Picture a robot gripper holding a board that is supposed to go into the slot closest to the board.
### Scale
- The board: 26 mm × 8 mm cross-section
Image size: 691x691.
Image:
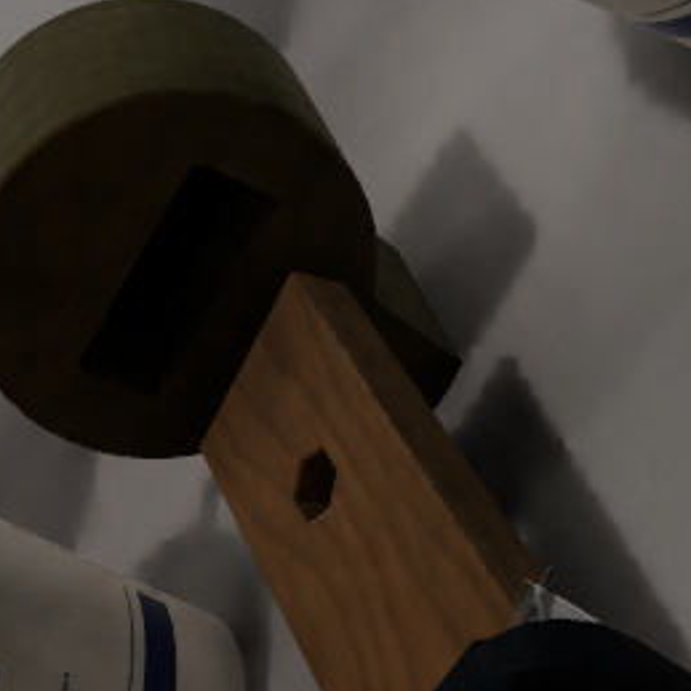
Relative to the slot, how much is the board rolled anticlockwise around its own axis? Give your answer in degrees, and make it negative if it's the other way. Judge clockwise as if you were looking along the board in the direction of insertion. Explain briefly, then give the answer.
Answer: Across its leading end, its midline runs from [224, 454] to [319, 275]
Matched to the slot, that would run from [217, 452] to [326, 277]
So it's rolled about 4° anticlockwise
=> 4
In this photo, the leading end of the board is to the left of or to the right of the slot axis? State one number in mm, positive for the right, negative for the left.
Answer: 7.1
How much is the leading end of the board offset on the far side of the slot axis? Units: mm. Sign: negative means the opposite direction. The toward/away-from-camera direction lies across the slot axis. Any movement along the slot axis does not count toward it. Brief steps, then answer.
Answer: Leading end at [270, 366], slot at [177, 284]
Gap along the axis ≈ 8.3 mm
Pushed straight in, it lands at [257, 332]
Its miss has a component of 72.1 px further from the camera
Scale that way ≈ 7.18 px/mm
Offset = 72.1 / 7.18 = 10.0 mm
=> 10.0
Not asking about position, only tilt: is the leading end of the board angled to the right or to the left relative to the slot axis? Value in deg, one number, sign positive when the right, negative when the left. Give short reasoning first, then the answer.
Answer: Leading end at [270, 366]
50 mm back along its center line: [441, 657]
If it were straight, that would be at [375, 633]
The difference has a component of 55.9 px to the right
At about 10.57 px/mm, that's 55.9 / 10.57 = 5.3 mm
Its rear end leans asin(5.3 / 50) = 6° that way, so its leading end points to the left
=> -6
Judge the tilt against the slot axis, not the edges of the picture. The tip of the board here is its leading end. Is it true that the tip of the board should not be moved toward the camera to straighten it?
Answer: Yes
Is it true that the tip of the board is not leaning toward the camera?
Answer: No
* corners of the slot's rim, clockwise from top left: [194, 161], [281, 200], [161, 401], [74, 368]
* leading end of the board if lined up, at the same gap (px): [188, 318]
